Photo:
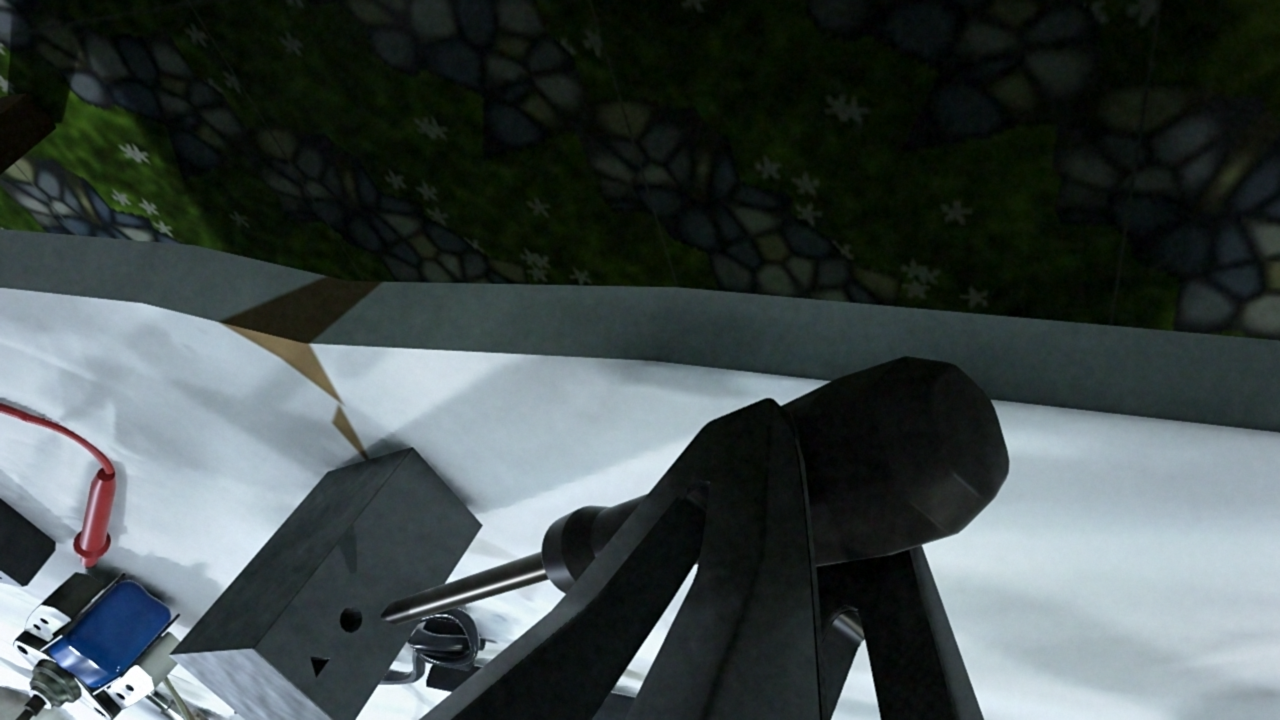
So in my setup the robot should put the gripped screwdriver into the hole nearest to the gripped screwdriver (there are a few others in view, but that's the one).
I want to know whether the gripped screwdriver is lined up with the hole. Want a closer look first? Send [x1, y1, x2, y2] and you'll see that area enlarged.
[300, 500, 490, 690]
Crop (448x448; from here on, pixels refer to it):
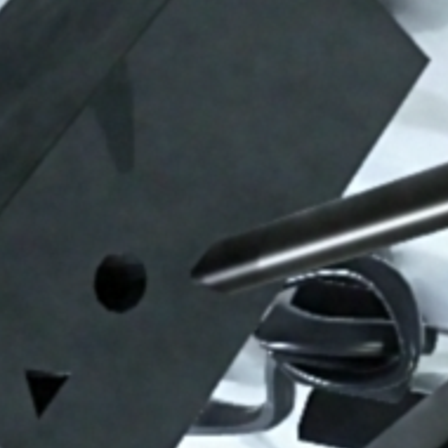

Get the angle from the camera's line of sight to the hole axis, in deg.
32°

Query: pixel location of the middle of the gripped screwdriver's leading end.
(198, 275)

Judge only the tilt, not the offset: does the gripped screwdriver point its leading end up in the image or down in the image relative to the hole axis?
Down

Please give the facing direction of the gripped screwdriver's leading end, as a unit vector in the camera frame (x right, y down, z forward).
[-0.64, 0.34, 0.69]

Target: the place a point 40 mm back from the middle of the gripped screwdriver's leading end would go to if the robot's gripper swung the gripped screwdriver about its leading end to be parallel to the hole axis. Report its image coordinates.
(445, 249)

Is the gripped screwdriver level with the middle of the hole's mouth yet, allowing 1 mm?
No

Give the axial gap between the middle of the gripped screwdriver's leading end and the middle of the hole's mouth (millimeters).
11.0 mm

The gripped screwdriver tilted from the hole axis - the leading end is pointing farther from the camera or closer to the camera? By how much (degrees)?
Farther, 9°

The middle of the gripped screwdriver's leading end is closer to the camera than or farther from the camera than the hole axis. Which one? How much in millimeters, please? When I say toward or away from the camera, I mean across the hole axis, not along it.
Farther, 2.4 mm

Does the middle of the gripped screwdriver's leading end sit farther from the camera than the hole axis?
Yes

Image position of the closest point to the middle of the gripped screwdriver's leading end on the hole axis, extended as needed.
(179, 275)

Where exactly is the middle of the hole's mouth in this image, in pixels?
(120, 281)

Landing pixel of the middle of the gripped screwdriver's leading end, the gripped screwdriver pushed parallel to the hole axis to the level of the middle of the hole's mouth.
(139, 281)

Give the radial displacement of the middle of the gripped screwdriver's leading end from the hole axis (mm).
2.4 mm
